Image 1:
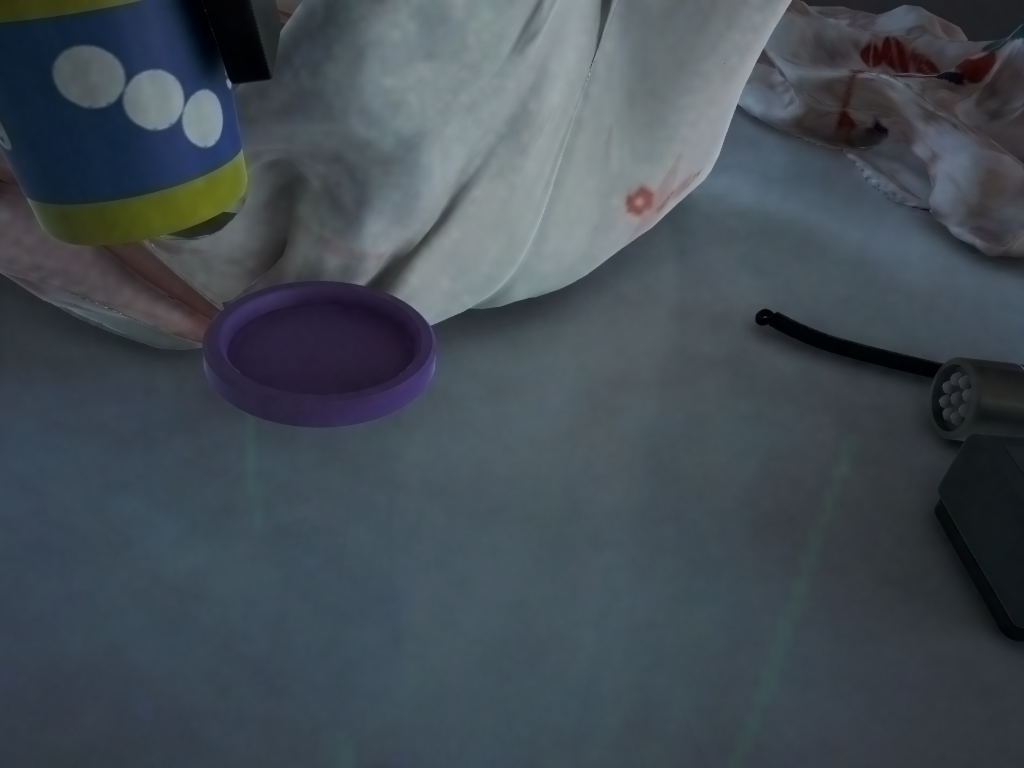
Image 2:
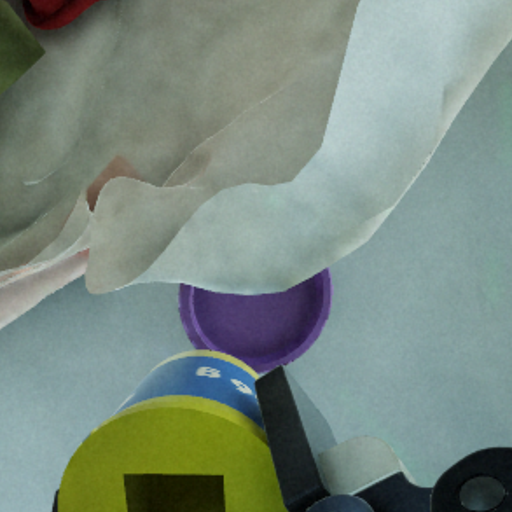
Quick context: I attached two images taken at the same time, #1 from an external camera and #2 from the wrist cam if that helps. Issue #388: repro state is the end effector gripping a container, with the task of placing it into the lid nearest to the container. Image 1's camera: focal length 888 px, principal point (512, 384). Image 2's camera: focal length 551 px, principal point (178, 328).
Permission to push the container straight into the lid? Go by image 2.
No. Swing the container's tail end 12° right and 5° up in the image, pivoting on its leading end. Move the container 21.5 mm right and 25.2 mm up in the image. Then push it straight in.
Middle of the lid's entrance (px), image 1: (322, 335)
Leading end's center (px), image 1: (149, 205)
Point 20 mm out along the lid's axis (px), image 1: (323, 256)
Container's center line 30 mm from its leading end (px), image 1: (94, 41)
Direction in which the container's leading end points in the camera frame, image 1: [0.09, 0.83, 0.55]
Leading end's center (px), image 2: (203, 413)
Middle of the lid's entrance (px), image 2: (257, 298)
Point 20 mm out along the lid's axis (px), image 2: (273, 311)
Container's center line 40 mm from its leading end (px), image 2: (186, 503)
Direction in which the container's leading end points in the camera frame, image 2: [0.13, -0.32, 0.94]
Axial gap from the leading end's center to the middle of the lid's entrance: 32.5 mm
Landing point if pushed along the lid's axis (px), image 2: (190, 375)
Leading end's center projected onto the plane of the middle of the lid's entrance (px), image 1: (165, 345)
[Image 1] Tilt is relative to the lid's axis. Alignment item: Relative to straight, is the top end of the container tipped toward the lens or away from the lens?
The top end is tipped 6° away from the lens.
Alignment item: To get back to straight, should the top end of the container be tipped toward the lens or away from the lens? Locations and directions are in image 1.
The top end should be tipped 6° toward the lens.
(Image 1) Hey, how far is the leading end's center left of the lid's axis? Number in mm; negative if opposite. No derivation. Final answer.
+33.1
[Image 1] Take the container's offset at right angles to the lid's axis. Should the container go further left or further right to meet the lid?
right
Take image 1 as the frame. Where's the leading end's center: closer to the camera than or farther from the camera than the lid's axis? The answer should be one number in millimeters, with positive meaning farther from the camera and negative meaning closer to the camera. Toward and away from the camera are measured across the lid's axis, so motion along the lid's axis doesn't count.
-1.8
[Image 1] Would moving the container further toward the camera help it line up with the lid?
No
